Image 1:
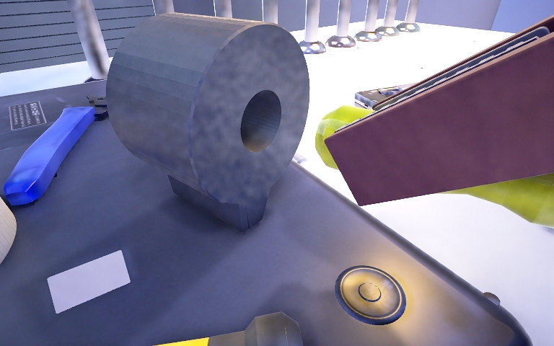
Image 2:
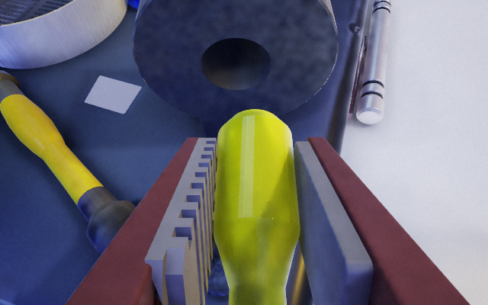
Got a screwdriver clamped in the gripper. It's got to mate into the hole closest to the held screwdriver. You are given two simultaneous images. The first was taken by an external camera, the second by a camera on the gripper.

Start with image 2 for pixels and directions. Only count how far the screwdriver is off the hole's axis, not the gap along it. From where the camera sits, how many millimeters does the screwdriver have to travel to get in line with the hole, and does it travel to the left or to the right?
5 mm, to the left

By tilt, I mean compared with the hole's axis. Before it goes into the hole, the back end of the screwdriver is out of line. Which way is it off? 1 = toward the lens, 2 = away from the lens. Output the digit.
1
